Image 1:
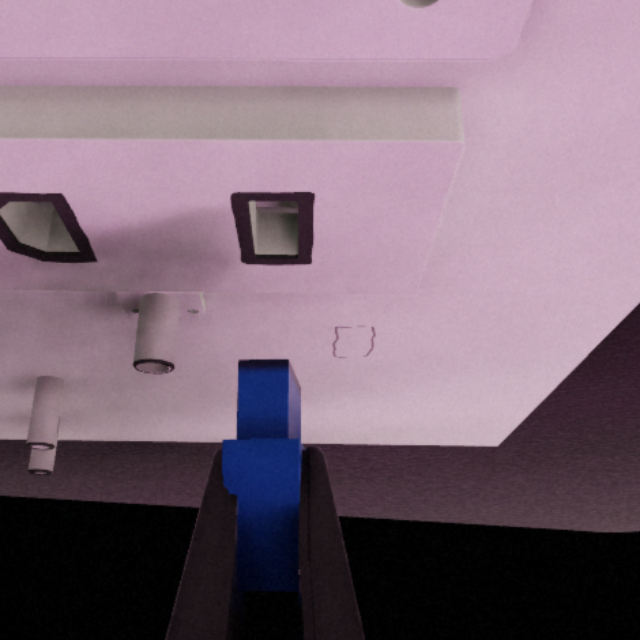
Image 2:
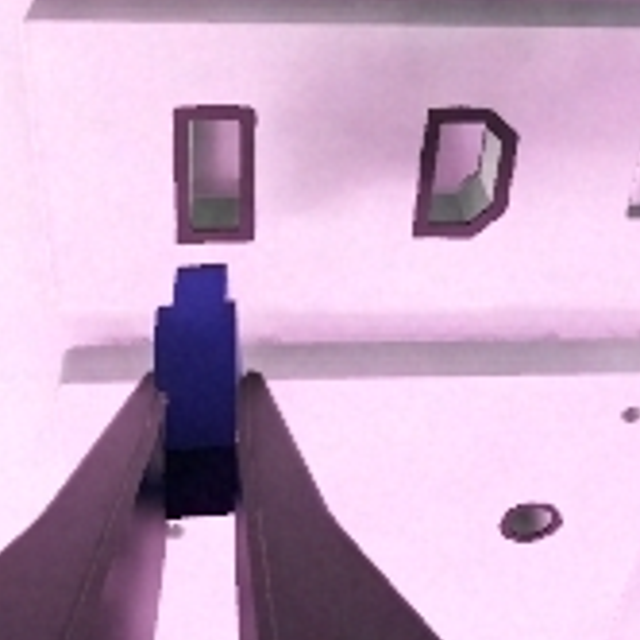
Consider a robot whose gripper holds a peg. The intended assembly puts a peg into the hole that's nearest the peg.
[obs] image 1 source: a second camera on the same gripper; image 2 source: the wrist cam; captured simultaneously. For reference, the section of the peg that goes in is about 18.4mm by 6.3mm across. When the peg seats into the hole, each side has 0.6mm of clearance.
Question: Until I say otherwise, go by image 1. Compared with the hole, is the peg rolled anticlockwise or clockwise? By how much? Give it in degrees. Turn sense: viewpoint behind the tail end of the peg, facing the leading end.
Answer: Anticlockwise, 5 deg
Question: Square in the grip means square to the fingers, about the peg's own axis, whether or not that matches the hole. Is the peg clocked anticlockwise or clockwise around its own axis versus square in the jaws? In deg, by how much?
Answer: Anticlockwise, 5 deg
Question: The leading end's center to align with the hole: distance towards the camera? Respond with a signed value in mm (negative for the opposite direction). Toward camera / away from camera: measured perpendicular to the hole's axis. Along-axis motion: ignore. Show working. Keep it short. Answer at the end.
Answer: Image 1: leading end at [272, 374], hole at [274, 231]
Image 2: leading end at [208, 324], hole at [214, 177]
Let g be the gap along the axis, d the offset away from image 1's camera, and s the offset to the right in image 1
s ≈ 0.2 mm
In image 1 it looks 19.3 mm out along the axis: 0.89 g + 0.46 d = 19.3
In image 2 it looks 18.7 mm out along the axis: 0.56 g - 0.83 d - 0.01 s = 18.7
Solving: g = 24.7 mm, d = -5.9 mm
So: -5.9
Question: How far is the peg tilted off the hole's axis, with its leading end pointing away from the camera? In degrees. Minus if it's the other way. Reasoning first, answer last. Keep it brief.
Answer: Leading end at [272, 374]
20 mm back along its center line: [270, 531]
If it were straight, that would be at [267, 530]
The difference has a component of 1.9 px further from the camera
At about 1.0 px/mm, that's 1.9 / 1.0 = 1.9 mm
Its tail end leans asin(1.9 / 20) = 5° that way, so its leading end points nearer to the camera
So: -5
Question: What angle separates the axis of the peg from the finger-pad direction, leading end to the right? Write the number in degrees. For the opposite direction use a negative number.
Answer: 0
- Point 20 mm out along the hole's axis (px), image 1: [271, 354]
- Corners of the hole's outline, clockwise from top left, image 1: [247, 200], [298, 201], [298, 259], [254, 258]
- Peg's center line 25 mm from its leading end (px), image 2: [199, 471]
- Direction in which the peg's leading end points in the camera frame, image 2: [-0.06, -0.45, 0.89]
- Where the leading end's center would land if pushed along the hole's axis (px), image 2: [212, 210]
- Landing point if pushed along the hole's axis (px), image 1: [276, 213]
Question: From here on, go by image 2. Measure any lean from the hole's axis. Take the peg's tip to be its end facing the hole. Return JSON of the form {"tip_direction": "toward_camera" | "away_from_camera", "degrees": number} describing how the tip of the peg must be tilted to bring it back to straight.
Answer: {"tip_direction": "toward_camera", "degrees": 5}
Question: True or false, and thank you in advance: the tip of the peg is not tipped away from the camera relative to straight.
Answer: False
